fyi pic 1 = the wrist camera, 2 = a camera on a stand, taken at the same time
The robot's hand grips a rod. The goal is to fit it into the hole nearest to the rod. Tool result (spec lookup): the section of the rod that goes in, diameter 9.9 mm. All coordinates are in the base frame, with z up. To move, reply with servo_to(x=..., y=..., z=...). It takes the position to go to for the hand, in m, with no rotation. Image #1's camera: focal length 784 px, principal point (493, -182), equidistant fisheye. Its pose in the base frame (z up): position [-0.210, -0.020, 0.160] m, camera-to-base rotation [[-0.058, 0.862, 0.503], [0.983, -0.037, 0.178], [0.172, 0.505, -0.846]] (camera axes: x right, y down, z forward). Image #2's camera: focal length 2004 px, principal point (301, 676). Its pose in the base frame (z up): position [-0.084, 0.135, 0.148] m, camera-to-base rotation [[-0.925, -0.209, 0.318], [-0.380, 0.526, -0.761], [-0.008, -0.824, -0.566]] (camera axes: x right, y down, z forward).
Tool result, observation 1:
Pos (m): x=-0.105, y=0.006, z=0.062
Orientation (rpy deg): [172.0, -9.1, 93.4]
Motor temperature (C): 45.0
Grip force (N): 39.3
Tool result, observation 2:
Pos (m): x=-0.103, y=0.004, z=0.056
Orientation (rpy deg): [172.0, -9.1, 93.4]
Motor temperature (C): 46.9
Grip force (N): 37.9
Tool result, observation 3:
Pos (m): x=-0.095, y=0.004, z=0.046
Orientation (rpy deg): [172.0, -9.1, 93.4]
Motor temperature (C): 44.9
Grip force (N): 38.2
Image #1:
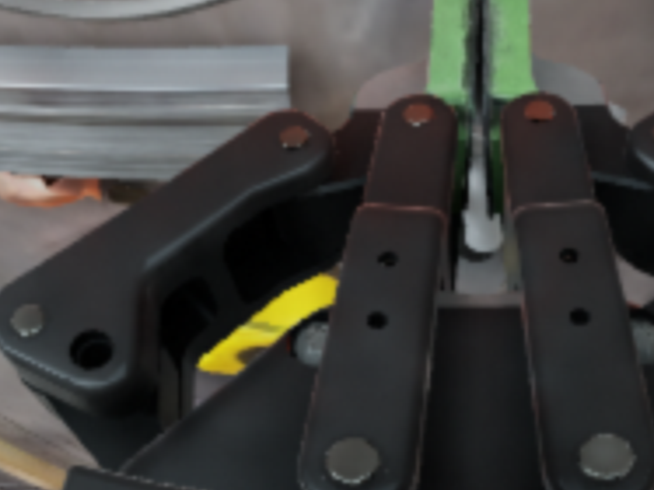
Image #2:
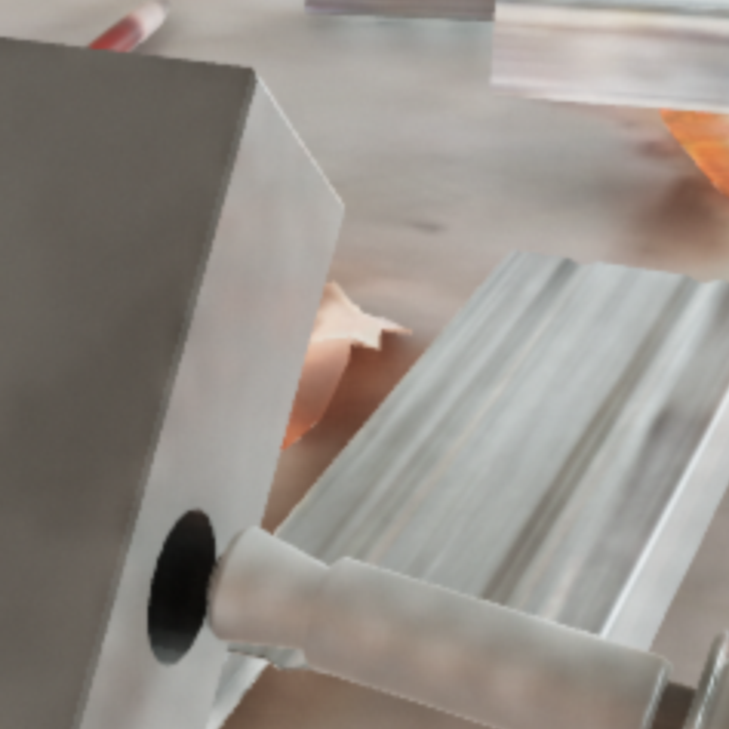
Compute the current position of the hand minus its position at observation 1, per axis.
x=0.010, y=-0.002, z=-0.016
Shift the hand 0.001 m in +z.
servo_to(x=-0.095, y=0.004, z=0.047)
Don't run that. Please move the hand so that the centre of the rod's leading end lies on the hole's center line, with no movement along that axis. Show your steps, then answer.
Now at x=-0.095, y=0.004, z=0.046
Move by x=0.000, y=-0.001, z=-0.003
x: -0.095 + 0.000 = -0.095
y: 0.004 - 0.001 = 0.003
z: 0.046 - 0.003 = 0.043
Answer: servo_to(x=-0.095, y=0.003, z=0.043)
